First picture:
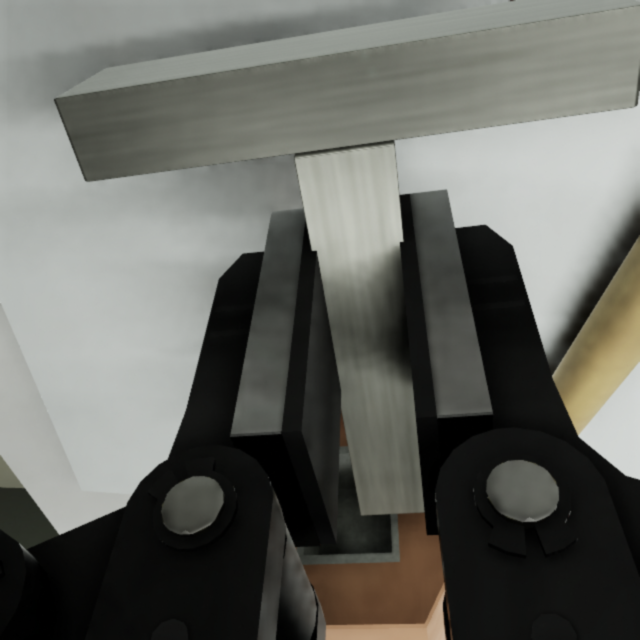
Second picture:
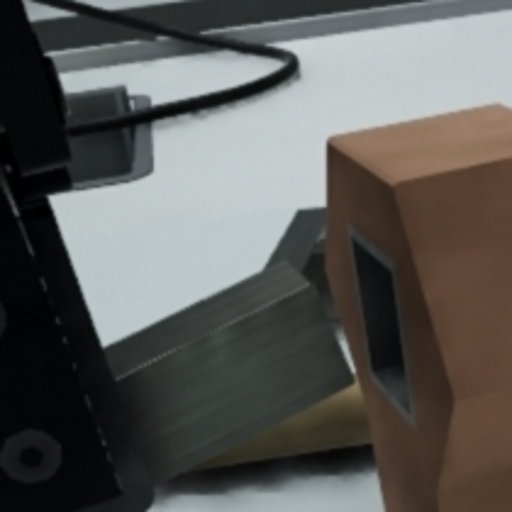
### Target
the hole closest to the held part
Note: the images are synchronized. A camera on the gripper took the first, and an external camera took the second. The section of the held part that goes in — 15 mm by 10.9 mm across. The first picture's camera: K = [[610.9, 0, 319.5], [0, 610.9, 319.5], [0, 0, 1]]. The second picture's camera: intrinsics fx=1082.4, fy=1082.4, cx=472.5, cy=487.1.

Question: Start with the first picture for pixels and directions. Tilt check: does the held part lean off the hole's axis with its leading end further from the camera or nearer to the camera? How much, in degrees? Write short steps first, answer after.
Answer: If it were straight, the held part would be seen about 29° from end-on
It's seen about 42° from end-on
Its tail end leans 42 - 29 = 13° further from the camera, so its leading end points nearer to the camera
Answer: nearer, 13°

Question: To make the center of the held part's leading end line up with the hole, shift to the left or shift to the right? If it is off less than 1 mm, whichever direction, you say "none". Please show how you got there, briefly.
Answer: Leading end at x=393, y=479, hole at x=347, y=500
Gap along the axis ≈ 5.1 mm
Pushed straight in, it lands at x=396, y=493
Its miss has a component of 48.8 px to the right
Scale that way ≈ 5.71 px/mm
Offset = 48.8 / 5.71 = 8.5 mm
Answer: left

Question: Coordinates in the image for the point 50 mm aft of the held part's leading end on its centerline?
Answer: x=356, y=203

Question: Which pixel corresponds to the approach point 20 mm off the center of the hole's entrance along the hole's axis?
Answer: x=329, y=439

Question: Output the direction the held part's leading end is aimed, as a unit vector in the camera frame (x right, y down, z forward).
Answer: [0.16, 0.83, 0.54]

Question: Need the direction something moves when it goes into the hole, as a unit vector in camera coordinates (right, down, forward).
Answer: [0.17, 0.68, 0.71]

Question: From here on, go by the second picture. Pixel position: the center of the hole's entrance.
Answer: x=381, y=326

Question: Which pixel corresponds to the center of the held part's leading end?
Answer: x=323, y=320

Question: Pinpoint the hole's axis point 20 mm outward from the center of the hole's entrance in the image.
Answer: x=223, y=366

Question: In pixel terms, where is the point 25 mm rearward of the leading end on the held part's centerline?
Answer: x=146, y=408

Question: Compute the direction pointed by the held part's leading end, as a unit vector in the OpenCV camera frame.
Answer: [0.86, -0.47, 0.17]

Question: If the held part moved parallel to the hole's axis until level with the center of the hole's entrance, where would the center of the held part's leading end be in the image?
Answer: x=360, y=310
